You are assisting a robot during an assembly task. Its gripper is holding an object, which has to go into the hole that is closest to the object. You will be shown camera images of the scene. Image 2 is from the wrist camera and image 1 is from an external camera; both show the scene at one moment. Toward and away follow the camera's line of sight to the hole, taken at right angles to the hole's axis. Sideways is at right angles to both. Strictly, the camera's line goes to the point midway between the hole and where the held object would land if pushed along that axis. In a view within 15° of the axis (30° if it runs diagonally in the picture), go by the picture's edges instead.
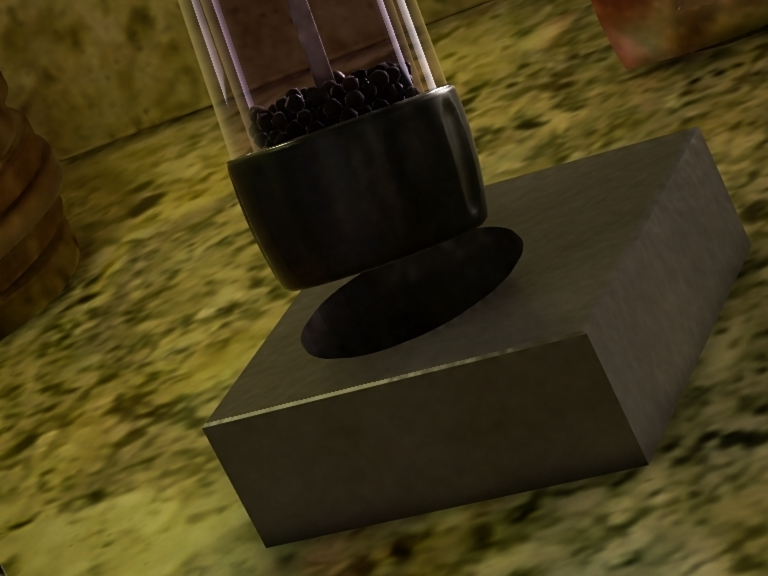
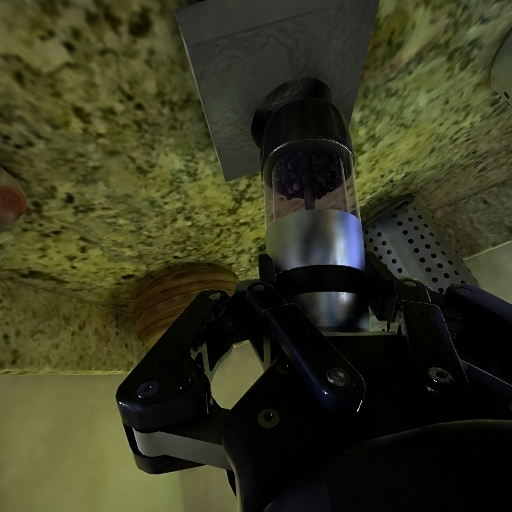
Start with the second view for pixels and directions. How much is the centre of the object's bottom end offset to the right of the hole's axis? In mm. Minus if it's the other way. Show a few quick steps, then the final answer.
Leading end at (303, 130), hole at (292, 120)
Gap along the axis ≈ 12.0 mm
Pushed straight in, it lands at (297, 119)
Its miss has a component of 5.0 px right
Scale that way ≈ 1.49 px/mm
Offset = 5.0 / 1.49 = 3.4 mm
Final answer: 3.4
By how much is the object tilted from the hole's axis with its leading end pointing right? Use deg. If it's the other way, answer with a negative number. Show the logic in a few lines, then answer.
Leading end at (303, 130)
50 mm back along its center line: (308, 190)
If it were straight, that would be at (332, 184)
The difference has a component of 23.6 px left
At about 1.67 px/mm, that's 23.6 / 1.67 = 14.1 mm
Its rear end leans asin(14.1 / 50) = 16° that way, so its leading end points right
Final answer: 16
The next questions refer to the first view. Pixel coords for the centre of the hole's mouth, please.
(411, 291)
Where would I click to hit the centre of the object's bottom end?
(387, 257)
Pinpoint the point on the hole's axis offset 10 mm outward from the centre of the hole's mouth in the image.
(394, 257)
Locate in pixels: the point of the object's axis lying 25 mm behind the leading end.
(353, 163)
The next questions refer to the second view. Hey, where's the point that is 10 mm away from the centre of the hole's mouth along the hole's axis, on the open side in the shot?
(297, 130)
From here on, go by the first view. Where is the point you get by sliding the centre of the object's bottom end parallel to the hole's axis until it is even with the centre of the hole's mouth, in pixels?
(407, 298)
